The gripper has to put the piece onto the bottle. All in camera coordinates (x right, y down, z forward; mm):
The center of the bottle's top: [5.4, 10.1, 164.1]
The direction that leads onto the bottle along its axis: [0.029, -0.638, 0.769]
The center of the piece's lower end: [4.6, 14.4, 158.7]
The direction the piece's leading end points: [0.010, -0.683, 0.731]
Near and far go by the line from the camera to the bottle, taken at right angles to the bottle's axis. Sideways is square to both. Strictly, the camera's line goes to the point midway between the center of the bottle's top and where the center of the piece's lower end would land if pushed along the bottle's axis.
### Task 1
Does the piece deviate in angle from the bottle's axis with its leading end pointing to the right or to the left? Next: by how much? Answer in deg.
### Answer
Left, 1 degree

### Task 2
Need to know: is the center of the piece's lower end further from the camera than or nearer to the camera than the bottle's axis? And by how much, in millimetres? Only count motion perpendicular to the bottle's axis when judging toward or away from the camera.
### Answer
0 mm

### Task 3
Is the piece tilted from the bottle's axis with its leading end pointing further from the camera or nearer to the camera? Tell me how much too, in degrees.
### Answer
Nearer, 3 degrees

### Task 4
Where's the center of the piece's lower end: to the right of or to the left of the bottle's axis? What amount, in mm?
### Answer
Left, 1 mm
